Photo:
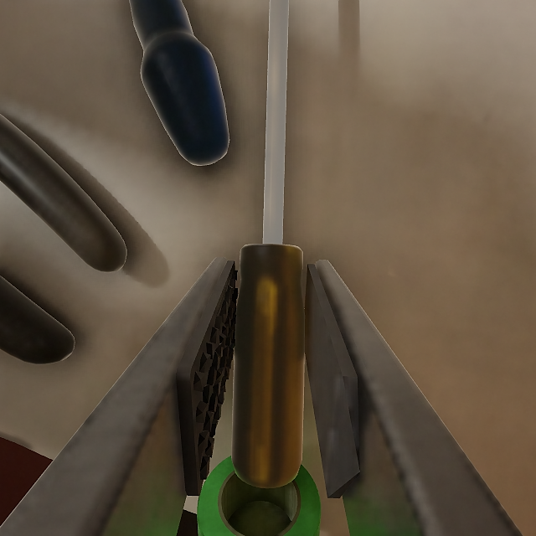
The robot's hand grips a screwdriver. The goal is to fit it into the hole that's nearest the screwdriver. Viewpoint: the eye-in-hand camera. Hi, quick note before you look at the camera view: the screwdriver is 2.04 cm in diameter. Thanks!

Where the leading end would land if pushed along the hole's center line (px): (266, 484)
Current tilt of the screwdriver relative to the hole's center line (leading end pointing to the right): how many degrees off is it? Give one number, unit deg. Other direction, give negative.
-1
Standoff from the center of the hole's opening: 4.1 mm
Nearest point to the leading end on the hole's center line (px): (259, 485)
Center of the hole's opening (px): (259, 497)
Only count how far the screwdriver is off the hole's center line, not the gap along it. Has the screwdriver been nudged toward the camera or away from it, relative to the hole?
Away from it
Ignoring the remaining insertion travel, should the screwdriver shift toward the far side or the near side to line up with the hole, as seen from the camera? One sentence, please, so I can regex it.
It should shift toward the near side.
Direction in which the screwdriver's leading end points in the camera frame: [-0.02, 1.00, -0.03]
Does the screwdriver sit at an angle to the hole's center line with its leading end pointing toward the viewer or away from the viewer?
Toward
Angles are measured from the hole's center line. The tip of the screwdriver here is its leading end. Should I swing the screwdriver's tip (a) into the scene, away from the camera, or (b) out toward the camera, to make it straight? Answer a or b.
a
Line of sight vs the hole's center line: 39 degrees
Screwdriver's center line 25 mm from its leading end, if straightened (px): (267, 397)
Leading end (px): (266, 472)
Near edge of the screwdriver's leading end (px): (266, 494)
